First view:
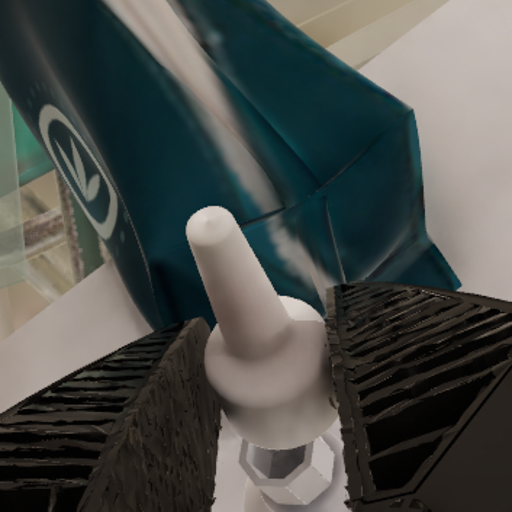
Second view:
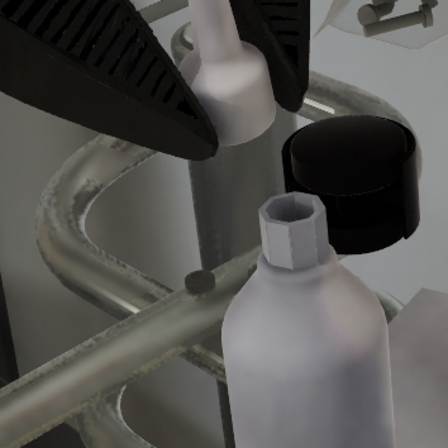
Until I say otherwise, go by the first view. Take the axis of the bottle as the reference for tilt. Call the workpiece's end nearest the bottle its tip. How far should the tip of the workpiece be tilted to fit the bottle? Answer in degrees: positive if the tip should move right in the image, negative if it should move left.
+6.4°
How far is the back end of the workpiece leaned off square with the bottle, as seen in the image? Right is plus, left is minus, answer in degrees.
6.4°
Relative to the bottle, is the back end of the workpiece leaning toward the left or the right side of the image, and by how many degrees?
Toward the right side, 6.4 degrees
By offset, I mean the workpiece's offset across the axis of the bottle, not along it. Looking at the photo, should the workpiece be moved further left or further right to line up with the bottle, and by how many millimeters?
Further left, 11.1 mm
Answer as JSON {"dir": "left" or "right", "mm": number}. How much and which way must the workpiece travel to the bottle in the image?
{"dir": "left", "mm": 11.1}
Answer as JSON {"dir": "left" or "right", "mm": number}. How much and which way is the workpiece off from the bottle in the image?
{"dir": "right", "mm": 11.1}
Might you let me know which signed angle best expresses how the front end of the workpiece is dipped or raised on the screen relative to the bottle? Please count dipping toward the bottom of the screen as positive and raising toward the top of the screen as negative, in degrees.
+8.0°
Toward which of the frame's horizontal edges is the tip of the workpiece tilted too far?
Toward the bottom edge
